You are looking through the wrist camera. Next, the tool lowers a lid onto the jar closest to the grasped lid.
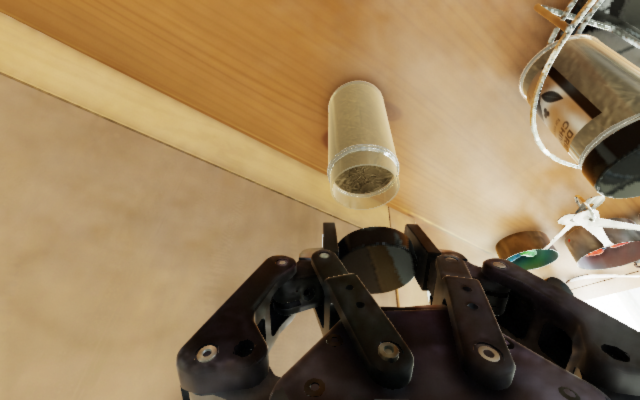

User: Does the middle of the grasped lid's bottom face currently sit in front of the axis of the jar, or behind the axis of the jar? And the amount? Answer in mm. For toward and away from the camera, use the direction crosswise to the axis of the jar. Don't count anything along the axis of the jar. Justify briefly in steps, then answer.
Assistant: Leading end at (372, 253), jar at (364, 189)
Gap along the axis ≈ 30.2 mm
Pushed straight on, it lands at (368, 212)
Its miss has a component of 23.2 px away from the viewer
Scale that way ≈ 1.03 px/mm
Offset = 23.2 / 1.03 = 22.5 mm
Answer: Behind, 22.5 mm
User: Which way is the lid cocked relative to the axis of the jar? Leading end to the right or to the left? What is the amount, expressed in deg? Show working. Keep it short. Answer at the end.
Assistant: Leading end at (372, 253)
10 mm back along its center line: (375, 268)
If it were straight, that would be at (374, 269)
The difference has a component of 0.9 px to the right
At about 1.84 px/mm, that's 0.9 / 1.84 = 0.5 mm
Its back end leans asin(0.5 / 10) = 3° that way, so its leading end points to the left
Answer: Left, 3°
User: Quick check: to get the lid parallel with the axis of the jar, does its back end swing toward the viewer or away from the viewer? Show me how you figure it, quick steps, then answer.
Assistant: Leading end at (372, 253)
10 mm back along its center line: (375, 268)
If it were straight, that would be at (374, 269)
The difference has a component of 1.4 px toward the viewer
At about 0.81 px/mm, that's 1.4 / 0.81 = 1.7 mm
Its back end leans asin(1.7 / 10) = 10° that way, so its leading end points away from the viewer
Answer: Away
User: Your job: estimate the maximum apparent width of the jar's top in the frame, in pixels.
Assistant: 70 px
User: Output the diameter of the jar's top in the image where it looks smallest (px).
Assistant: 46 px
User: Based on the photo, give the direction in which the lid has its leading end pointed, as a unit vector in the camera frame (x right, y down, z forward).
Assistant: [0.01, -0.64, 0.77]
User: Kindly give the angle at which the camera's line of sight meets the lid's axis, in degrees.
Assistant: 51°
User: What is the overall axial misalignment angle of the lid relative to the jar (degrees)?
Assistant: 11°
